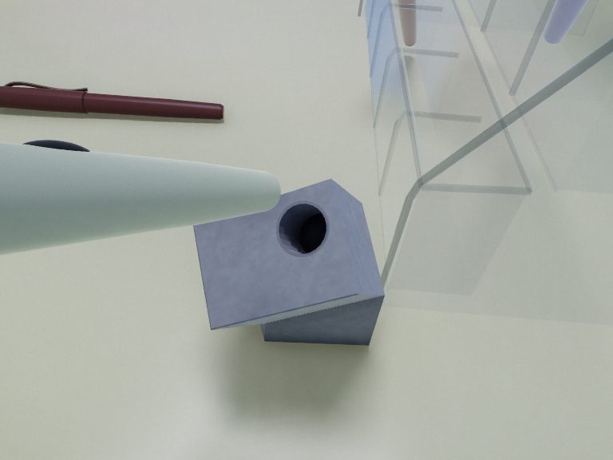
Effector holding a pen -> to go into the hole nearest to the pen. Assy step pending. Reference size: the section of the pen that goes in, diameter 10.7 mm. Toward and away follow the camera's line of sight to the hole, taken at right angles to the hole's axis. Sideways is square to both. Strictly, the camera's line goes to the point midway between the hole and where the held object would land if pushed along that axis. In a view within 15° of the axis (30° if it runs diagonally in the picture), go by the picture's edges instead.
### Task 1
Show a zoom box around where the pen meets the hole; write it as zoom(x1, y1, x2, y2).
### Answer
zoom(170, 100, 380, 310)
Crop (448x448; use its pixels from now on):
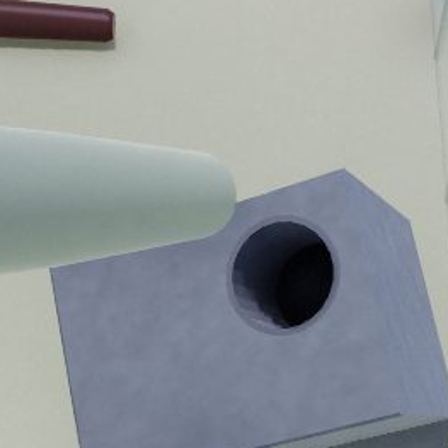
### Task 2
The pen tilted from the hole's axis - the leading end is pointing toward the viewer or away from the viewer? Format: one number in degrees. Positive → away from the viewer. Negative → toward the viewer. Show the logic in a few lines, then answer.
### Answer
Leading end at x=203, y=195
30 mm back along its center line: x=70, y=198
If it were straight, that would be at x=62, y=125
The difference has a component of 31.4 px toward the viewer
At about 9.39 px/mm, that's 31.4 / 9.39 = 3.3 mm
Its back end leans asin(3.3 / 30) = 6° that way, so its leading end points away from the viewer
=> 6
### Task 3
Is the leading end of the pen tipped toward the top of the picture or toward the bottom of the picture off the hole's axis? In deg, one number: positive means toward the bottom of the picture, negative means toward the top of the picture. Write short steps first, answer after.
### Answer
Leading end at x=203, y=195
30 mm back along its center line: x=70, y=198
If it were straight, that would be at x=62, y=125
The difference has a component of 63.3 px toward the bottom of the picture
At about 11.16 px/mm, that's 63.3 / 11.16 = 5.7 mm
Its back end leans asin(5.7 / 30) = 11° that way, so its leading end points toward the top of the picture
=> -11
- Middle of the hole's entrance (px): x=281, y=274
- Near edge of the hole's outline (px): x=328, y=295
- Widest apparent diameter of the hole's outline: 109 px
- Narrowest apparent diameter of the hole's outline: 100 px
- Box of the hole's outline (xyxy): [231, 221, 333, 328]
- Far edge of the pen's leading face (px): x=168, y=181
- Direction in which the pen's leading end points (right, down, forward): [0.31, -0.09, 0.95]
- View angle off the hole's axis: 22 degrees
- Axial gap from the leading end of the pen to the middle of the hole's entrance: 27.5 mm
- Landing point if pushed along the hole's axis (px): x=284, y=235
